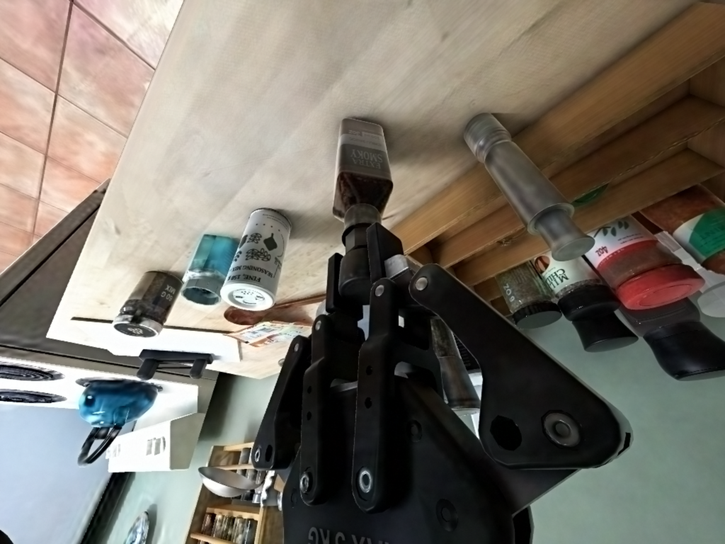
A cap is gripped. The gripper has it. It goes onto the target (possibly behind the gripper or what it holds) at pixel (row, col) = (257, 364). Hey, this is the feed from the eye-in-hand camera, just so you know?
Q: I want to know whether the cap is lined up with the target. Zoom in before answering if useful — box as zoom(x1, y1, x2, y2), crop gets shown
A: zoom(320, 230, 420, 330)
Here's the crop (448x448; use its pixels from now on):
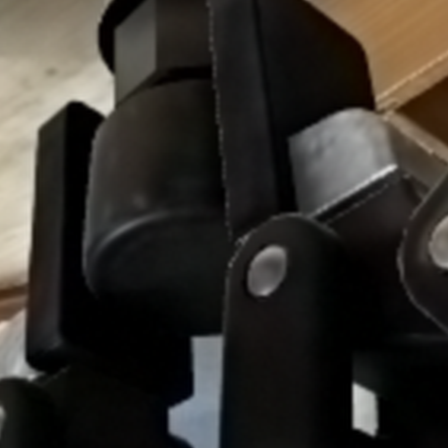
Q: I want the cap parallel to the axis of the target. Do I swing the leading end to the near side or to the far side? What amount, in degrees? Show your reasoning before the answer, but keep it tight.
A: If it were straight, the cap would be seen about 50° from end-on
It's seen about 50° from end-on
Its back end leans 50 - 50 = 0°
=> 0°
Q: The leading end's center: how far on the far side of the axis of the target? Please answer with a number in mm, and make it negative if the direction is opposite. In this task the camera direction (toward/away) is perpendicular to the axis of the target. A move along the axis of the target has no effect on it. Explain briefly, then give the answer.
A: Leading end at (200, 154), target at (198, 121)
Gap along the axis ≈ 7.6 mm
Pushed straight on, it lands at (198, 108)
Its miss has a component of 12.9 px to the near side
Scale that way ≈ 5.18 px/mm
Offset = 12.9 / 5.18 = 2.5 mm
=> -2.5
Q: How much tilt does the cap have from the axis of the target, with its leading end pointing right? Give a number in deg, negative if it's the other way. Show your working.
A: Leading end at (200, 154)
10 mm back along its center line: (203, 219)
If it were straight, that would be at (203, 219)
The difference has a component of 0.8 px left
At about 8.5 px/mm, that's 0.8 / 8.5 = 0.1 mm
Its back end leans asin(0.1 / 10) = 1° that way, so its leading end points right
=> 1
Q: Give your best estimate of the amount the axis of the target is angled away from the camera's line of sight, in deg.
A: 49
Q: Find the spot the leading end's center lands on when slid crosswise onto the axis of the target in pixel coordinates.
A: (200, 167)
